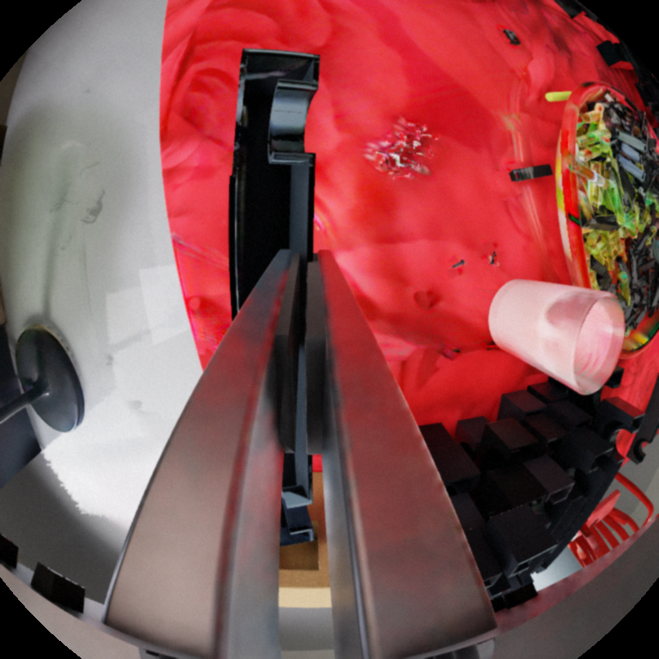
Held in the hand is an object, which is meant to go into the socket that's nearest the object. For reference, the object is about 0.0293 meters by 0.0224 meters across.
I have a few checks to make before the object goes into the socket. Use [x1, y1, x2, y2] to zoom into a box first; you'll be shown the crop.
[220, 470, 360, 610]
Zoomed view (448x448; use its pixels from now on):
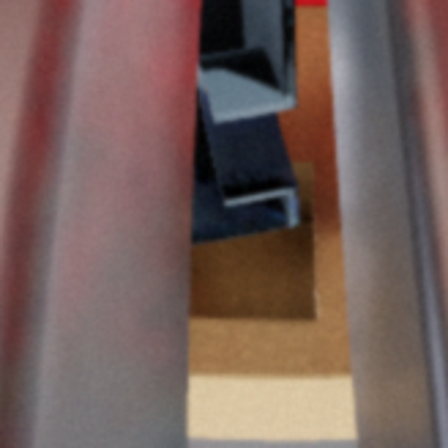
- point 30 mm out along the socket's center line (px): (220, 133)
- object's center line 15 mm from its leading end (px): (205, 120)
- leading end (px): (212, 169)
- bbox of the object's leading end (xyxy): [134, 95, 299, 250]
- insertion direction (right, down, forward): [-0.02, 0.97, 0.24]
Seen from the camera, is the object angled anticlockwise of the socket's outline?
Yes
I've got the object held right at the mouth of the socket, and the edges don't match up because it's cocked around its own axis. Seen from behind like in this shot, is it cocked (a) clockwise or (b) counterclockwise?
b
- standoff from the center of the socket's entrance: 12 mm
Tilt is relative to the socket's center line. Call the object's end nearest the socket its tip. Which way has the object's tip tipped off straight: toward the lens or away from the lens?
Away from the lens, by 4.4°.
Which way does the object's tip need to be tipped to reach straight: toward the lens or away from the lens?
Toward the lens, by 4.4°.
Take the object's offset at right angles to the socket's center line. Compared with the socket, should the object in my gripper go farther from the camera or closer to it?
It should go closer to the camera.
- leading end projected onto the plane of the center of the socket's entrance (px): (217, 207)
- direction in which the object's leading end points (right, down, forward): [-0.03, 0.95, 0.31]
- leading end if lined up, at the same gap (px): (228, 199)
